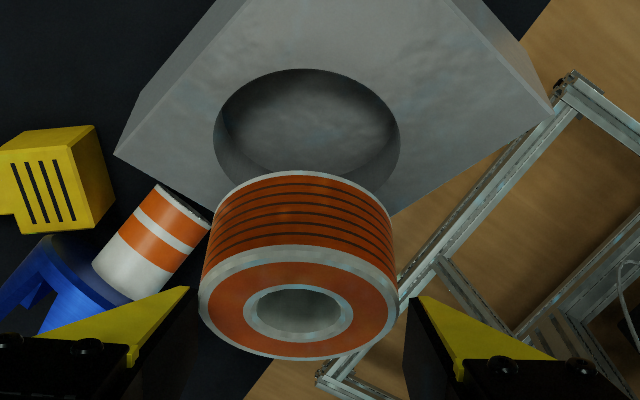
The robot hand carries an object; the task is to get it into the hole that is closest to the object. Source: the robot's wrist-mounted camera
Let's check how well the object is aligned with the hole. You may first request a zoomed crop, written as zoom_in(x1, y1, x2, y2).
zoom_in(150, 10, 540, 400)
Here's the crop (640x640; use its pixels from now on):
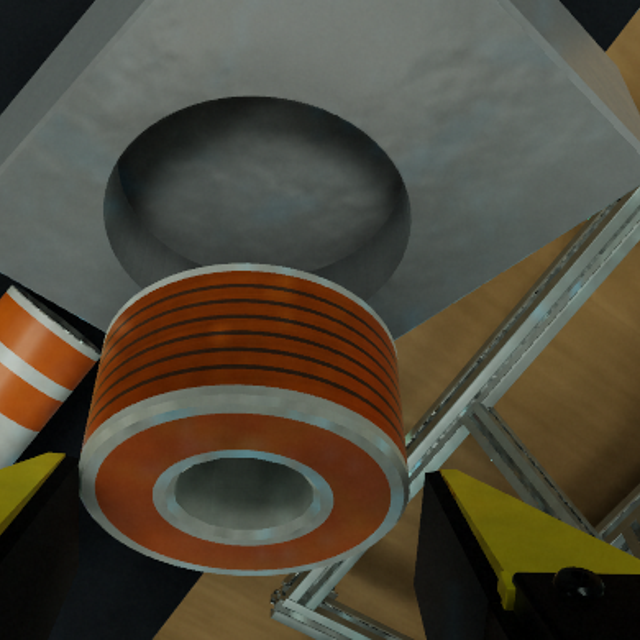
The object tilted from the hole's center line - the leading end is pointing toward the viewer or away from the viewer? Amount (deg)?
0 deg
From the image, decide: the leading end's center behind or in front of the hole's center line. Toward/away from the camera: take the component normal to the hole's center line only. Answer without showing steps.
Behind
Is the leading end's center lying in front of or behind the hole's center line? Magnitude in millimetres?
Behind, 11.1 mm
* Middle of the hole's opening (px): [257, 229]
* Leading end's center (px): [250, 365]
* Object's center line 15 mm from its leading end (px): [245, 448]
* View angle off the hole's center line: 41 deg
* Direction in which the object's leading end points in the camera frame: [0.02, -0.73, 0.69]
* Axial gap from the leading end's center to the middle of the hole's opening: 18.6 mm
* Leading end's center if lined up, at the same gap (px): [251, 315]
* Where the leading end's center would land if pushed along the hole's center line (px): [255, 279]
